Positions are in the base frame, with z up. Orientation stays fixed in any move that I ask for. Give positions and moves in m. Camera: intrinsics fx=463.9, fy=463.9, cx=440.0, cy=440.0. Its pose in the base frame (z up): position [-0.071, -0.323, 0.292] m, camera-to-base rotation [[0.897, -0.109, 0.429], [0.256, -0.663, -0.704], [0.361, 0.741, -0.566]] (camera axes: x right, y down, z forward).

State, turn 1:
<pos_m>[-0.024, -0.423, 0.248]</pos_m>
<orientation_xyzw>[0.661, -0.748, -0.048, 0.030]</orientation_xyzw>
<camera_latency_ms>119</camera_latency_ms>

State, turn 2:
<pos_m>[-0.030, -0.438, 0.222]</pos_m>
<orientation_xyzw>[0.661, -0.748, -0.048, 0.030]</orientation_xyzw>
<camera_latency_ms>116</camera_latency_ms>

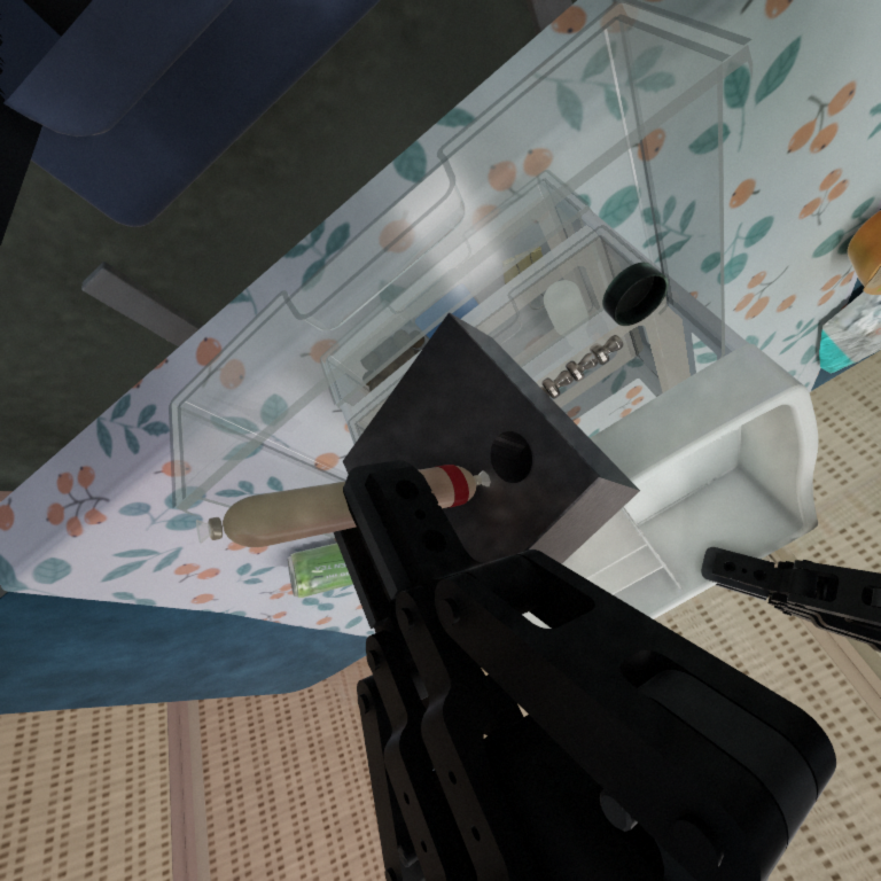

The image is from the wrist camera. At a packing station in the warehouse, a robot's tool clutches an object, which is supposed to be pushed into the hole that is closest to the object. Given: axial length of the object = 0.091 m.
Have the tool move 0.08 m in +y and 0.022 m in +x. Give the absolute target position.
[-0.008, -0.358, 0.222]
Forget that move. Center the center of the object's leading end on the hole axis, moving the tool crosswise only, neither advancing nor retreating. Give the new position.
[-0.024, -0.427, 0.222]
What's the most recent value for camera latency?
116 ms
